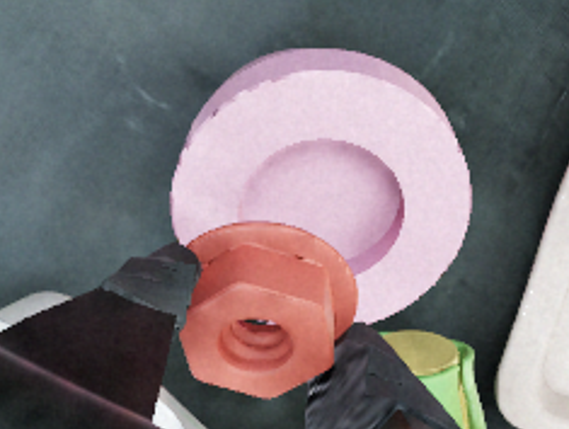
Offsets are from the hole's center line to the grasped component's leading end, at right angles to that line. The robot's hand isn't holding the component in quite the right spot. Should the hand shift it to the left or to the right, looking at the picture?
It should shift it to the right.
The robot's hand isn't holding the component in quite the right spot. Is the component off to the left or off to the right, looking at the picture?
It's off to the left.
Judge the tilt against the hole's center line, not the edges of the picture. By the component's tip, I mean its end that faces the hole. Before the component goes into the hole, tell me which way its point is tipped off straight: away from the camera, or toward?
Toward
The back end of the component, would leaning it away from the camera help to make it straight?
No
